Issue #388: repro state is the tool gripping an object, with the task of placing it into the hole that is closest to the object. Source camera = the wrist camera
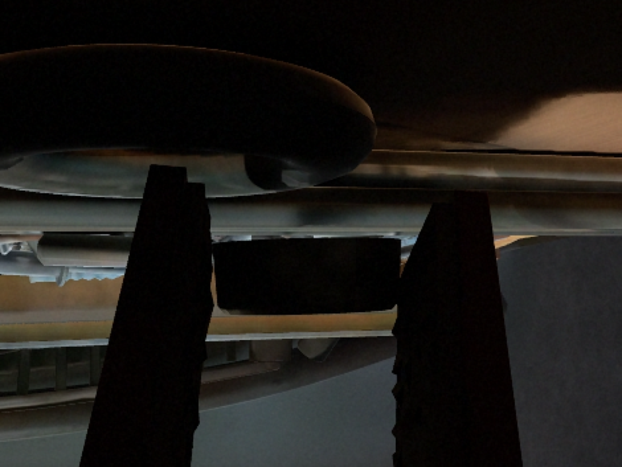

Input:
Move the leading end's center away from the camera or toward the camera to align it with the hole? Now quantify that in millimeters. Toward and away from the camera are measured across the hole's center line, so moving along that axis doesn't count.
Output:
Toward, 2 mm
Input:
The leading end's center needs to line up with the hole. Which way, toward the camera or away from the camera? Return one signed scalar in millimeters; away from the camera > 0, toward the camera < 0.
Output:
-2
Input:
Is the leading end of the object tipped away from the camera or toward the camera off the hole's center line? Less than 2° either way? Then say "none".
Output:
none
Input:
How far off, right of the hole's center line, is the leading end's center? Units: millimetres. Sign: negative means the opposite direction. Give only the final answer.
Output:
18
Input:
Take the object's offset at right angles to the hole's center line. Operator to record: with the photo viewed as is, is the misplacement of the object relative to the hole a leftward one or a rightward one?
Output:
Rightward
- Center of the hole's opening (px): x=156, y=176
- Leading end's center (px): x=307, y=242
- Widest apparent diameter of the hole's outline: 293 px
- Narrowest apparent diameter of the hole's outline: 43 px
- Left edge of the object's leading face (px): x=211, y=244
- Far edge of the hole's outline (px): x=167, y=194
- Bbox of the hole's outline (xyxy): [4, 151, 297, 194]
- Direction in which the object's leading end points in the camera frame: [-0.03, -1.00, 0.07]
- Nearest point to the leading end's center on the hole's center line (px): x=156, y=243
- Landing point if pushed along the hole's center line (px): x=305, y=178
